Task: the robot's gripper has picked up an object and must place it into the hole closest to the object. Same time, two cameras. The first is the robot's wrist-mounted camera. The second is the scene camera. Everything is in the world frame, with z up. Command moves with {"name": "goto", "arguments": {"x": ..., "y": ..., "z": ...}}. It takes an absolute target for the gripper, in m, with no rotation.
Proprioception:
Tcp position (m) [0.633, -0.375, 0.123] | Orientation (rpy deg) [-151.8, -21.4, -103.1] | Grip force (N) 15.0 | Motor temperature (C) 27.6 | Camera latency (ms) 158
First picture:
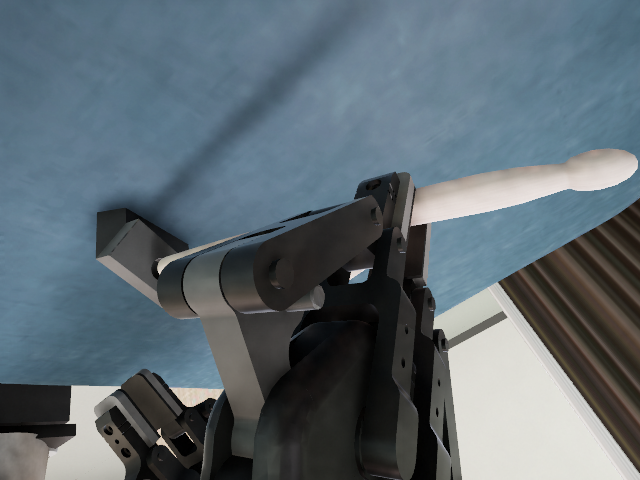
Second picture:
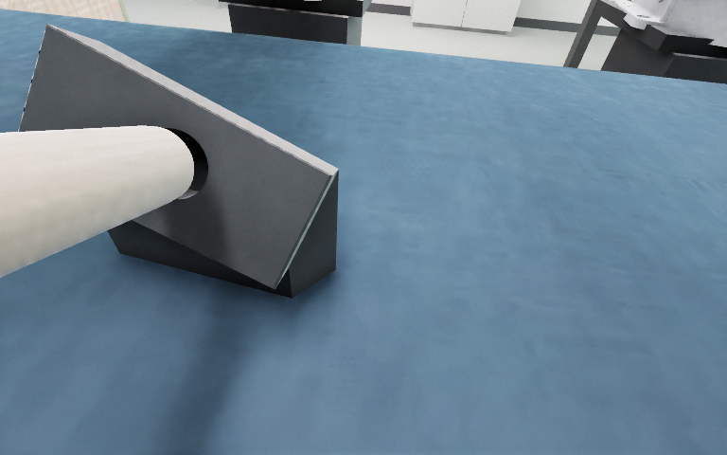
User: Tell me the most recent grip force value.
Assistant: 15.0 N

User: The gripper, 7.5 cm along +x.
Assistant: {"name": "goto", "arguments": {"x": 0.708, "y": -0.375, "z": 0.123}}
